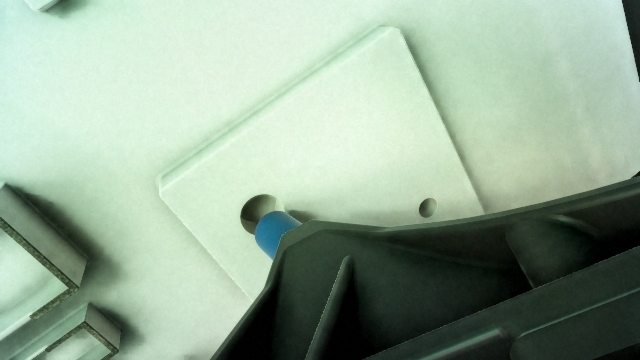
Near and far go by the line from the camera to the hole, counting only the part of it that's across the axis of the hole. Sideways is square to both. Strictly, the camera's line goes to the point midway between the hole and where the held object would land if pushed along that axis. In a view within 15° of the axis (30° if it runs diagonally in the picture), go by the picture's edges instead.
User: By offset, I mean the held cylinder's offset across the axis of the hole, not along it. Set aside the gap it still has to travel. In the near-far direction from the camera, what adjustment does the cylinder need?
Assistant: Move it nearer the camera.
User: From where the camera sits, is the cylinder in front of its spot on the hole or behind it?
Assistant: behind
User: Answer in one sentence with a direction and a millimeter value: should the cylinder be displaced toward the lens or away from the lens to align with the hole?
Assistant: It should be displaced 4 mm toward the lens.
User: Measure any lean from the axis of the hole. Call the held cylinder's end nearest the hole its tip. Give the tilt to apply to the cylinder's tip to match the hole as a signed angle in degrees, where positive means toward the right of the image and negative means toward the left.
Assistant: +9°
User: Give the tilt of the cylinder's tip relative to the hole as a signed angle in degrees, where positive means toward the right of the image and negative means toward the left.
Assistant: -9°
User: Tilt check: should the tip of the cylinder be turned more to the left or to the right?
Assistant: right
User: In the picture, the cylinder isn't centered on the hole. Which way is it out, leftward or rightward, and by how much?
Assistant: Rightward, 1 mm
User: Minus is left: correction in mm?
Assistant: -1 mm
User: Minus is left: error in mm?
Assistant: 1 mm
